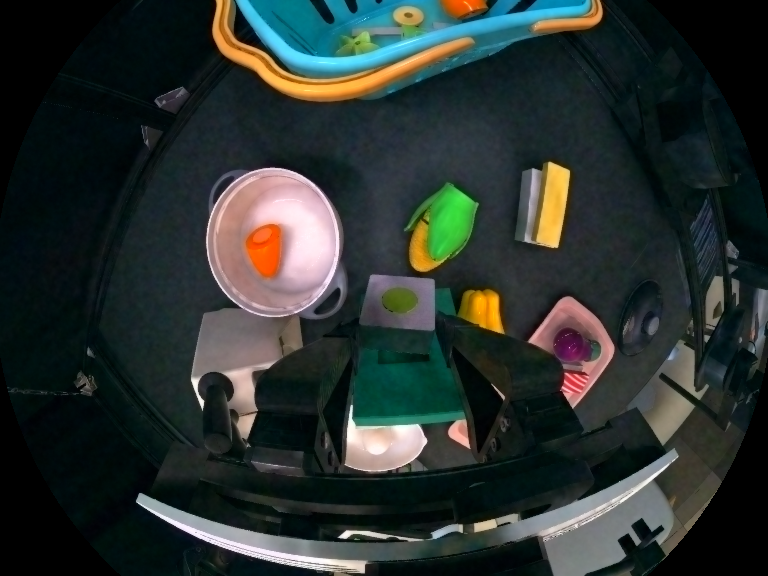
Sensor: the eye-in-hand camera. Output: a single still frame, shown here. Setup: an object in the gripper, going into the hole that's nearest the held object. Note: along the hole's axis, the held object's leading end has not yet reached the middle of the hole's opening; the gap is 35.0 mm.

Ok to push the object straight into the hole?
No. Swing the object's back end 4.2° to the left, pivoting on its leading end. Roll it 7.5° anticlockwise, as seen from its back end. Shift the object 1.7 mm to the right and 14.8 mm away from the viewer. Then guide it straight in.

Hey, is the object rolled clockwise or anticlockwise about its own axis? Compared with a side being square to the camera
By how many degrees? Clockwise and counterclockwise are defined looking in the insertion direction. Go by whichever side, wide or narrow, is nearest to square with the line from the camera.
3.2° clockwise

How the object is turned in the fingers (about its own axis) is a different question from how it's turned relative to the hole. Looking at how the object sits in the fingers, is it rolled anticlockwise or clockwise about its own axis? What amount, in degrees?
8.8° clockwise

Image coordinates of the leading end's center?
[398, 325]

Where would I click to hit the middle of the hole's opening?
[402, 340]

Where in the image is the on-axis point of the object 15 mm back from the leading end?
[399, 307]

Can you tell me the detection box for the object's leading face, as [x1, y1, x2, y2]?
[361, 299, 430, 355]

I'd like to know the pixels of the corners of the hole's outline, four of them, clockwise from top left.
[376, 321], [425, 318], [431, 360], [375, 364]

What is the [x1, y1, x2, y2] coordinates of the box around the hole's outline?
[375, 318, 431, 364]

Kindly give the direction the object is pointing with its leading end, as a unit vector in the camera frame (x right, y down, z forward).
[0.02, 0.73, 0.69]

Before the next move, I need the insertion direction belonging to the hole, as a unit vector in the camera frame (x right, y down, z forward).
[0.09, 0.73, 0.68]

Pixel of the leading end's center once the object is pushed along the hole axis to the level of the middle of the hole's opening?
[401, 358]

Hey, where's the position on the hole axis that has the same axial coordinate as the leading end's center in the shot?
[400, 306]
